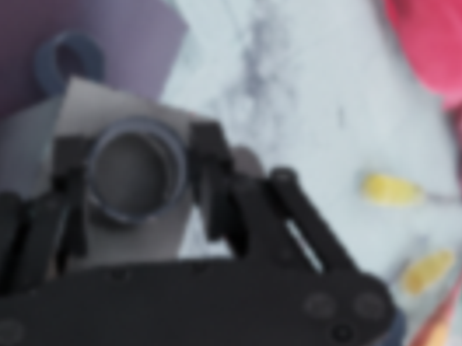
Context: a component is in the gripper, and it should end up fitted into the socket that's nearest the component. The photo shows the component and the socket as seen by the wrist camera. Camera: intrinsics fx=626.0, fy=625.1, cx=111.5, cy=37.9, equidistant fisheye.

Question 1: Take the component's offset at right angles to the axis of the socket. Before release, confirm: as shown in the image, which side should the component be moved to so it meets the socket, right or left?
Left

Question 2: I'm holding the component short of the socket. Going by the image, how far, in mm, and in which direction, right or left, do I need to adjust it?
6.0 mm, left

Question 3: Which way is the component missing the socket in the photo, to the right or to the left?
It's missing it to the right.
